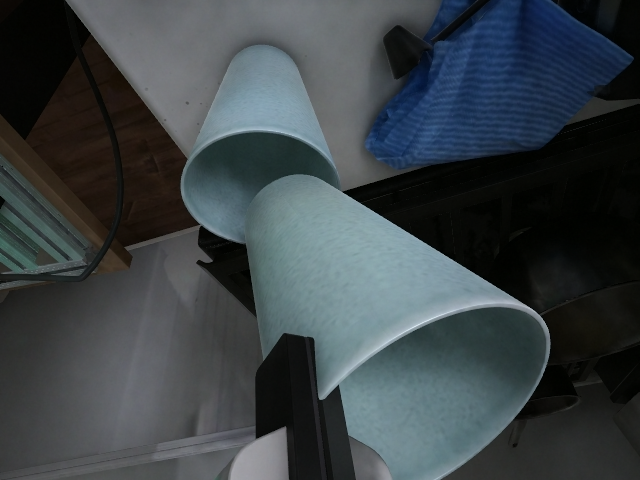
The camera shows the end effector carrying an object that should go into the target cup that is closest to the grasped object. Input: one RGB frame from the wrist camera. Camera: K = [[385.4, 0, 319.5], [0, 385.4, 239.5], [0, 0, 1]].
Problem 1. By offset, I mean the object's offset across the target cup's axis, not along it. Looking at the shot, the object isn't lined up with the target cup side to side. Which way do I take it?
Left
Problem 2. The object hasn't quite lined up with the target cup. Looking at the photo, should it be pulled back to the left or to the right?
It should be pulled back to the left.
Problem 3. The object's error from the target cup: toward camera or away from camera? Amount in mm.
Away from camera, 5.4 mm.
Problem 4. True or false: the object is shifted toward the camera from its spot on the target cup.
False
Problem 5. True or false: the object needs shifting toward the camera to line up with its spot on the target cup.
True
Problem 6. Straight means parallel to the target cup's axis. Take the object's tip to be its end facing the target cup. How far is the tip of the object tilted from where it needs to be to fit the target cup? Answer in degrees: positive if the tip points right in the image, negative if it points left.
-15°
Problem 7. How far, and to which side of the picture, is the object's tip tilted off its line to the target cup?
15° to the left
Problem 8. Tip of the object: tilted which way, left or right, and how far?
15° to the left
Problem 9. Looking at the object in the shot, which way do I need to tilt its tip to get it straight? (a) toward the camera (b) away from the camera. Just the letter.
a
